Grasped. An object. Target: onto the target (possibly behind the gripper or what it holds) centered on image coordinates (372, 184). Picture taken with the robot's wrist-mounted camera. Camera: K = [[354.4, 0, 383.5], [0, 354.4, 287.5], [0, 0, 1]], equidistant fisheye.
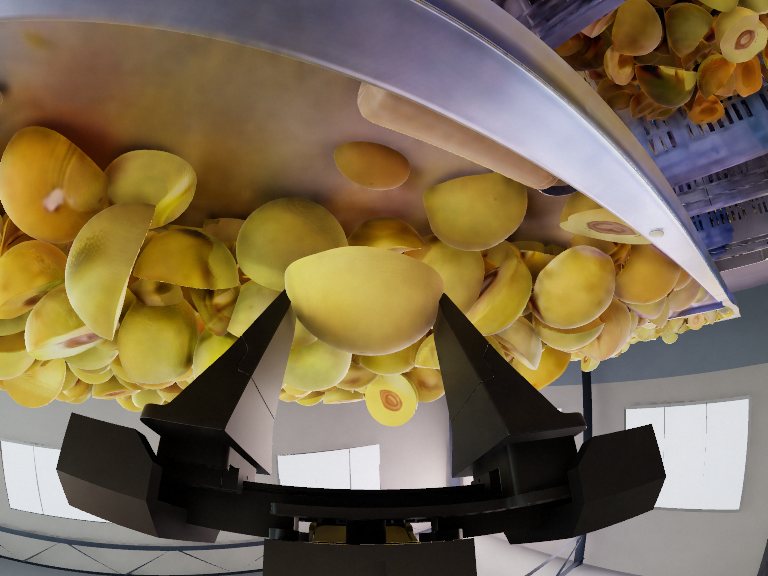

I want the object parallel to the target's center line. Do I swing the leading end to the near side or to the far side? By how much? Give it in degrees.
Near side, 11.4°

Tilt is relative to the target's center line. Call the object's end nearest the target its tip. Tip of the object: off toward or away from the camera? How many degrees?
Away, 11.4°

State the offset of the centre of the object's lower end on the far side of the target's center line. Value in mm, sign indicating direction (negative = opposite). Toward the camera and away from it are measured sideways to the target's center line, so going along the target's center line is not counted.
0

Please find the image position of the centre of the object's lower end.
(366, 285)

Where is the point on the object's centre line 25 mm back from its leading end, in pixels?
(366, 342)

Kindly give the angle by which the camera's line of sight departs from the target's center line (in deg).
60.2°

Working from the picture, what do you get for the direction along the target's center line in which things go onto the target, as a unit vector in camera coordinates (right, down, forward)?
[-0.03, -0.97, 0.23]

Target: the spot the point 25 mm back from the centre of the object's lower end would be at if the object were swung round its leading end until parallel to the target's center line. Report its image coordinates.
(367, 344)

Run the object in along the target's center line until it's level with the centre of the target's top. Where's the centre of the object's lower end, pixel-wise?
(364, 184)
